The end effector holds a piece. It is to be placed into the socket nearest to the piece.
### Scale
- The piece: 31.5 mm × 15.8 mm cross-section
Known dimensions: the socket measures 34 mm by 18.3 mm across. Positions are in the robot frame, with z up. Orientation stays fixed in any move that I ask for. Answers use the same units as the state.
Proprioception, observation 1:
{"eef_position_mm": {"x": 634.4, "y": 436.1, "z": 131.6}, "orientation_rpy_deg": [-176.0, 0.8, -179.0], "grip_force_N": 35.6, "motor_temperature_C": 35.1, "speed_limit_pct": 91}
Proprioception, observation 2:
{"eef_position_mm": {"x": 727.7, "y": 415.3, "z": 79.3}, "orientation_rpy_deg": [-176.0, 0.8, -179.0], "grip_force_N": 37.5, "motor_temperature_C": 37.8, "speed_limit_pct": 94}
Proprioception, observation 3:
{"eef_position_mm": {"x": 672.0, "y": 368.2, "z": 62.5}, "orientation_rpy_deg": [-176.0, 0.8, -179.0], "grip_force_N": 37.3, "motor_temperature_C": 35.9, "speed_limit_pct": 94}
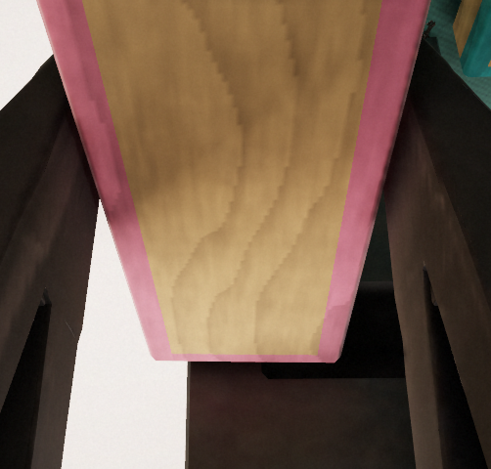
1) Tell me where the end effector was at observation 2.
{"x": 727.7, "y": 415.3, "z": 79.3}
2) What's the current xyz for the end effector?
{"x": 672.0, "y": 368.2, "z": 62.5}
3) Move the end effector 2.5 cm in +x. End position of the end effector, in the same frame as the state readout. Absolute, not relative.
{"x": 697.0, "y": 368.2, "z": 62.5}
